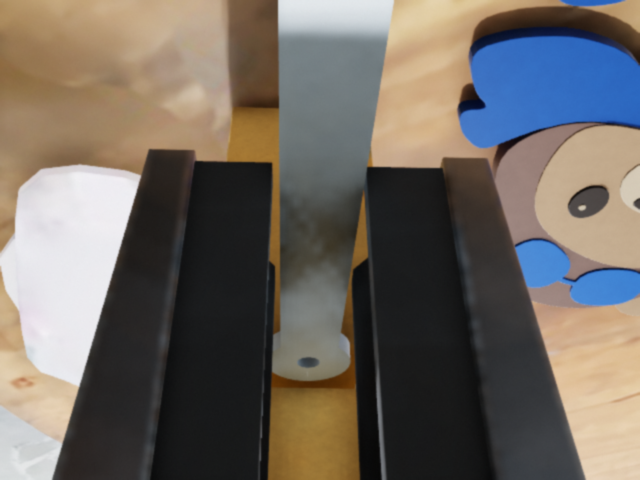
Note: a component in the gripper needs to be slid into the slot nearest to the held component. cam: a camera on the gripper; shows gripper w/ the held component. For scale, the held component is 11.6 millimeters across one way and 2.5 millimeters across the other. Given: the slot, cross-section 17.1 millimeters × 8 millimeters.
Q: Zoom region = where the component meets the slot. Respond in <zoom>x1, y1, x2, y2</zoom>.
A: <zoom>160, 100, 540, 480</zoom>
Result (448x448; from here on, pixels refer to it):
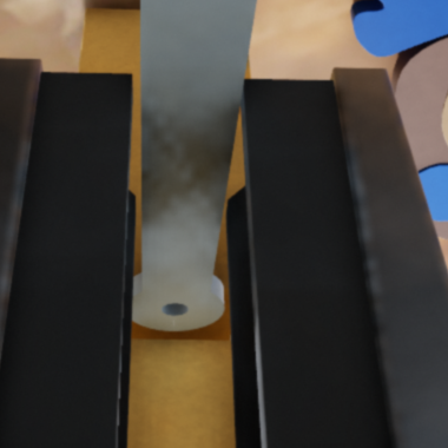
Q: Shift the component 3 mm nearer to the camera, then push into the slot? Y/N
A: No. That move goes the wrong way. Tilt the component's rear end 7.5° further from the camera, pivoting on its leading end. Shift the component 3 mm further from the camera. Then guide it straight in.
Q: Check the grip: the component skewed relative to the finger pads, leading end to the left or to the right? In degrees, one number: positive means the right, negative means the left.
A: -0.7
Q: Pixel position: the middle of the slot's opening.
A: (173, 312)
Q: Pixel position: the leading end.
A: (173, 321)
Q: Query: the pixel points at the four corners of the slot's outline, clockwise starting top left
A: (107, 285), (238, 288), (241, 340), (103, 338)
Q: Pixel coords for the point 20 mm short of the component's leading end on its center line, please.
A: (179, 236)
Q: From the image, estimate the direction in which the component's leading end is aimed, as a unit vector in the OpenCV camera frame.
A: [-0.05, 0.60, 0.80]
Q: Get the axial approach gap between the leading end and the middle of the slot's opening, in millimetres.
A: 2
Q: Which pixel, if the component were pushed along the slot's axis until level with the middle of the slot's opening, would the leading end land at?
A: (172, 332)
